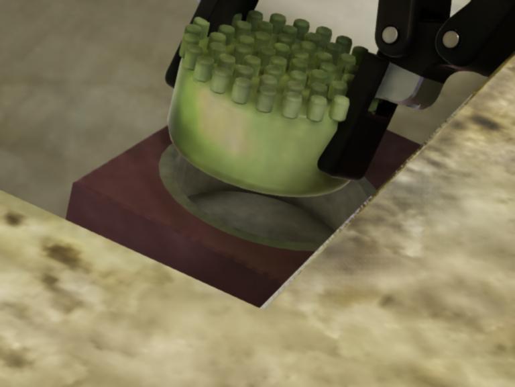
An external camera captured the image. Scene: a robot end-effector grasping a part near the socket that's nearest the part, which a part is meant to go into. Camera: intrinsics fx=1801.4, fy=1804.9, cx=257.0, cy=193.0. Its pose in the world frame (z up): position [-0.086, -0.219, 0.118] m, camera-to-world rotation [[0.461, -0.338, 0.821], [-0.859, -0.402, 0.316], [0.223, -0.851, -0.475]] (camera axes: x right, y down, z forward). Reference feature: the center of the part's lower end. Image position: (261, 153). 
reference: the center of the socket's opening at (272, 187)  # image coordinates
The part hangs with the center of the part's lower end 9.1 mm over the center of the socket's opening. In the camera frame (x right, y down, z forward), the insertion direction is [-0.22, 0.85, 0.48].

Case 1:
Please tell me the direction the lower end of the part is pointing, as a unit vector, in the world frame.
[-0.02, -0.02, -1.00]
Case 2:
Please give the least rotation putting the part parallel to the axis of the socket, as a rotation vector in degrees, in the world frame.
[1, -1, 0]
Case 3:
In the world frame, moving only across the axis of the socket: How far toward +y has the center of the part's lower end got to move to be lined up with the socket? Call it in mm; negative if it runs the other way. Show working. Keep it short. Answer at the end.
Move to the right ≈ 6.2 mm, along [0.36, -0.93, 0.00]
Move away from the viewer ≈ -2.3 mm, along [0.93, 0.36, 0.00]
y: 6.2 × -0.93 + -2.3 × 0.36 = -6.6 mm
Final answer: -6.6
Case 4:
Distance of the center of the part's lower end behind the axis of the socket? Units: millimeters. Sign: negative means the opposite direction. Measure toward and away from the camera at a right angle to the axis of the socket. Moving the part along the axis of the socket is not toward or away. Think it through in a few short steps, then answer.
Lower end at (261, 153), socket at (272, 187)
Gap along the axis ≈ 9.1 mm
Pushed straight in, it lands at (254, 178)
Its miss has a component of 3.5 px away from the viewer
Scale that way ≈ 1.51 px/mm
Offset = 3.5 / 1.51 = 2.3 mm
Final answer: 2.3
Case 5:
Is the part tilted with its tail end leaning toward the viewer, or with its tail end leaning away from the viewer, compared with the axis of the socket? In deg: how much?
away, 1 degree
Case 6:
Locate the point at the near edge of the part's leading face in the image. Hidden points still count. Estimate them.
(249, 194)
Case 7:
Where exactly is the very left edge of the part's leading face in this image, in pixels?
(169, 130)
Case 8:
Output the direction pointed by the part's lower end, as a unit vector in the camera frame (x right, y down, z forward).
[-0.22, 0.86, 0.45]
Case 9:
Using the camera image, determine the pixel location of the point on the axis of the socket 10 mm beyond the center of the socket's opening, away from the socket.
(280, 159)
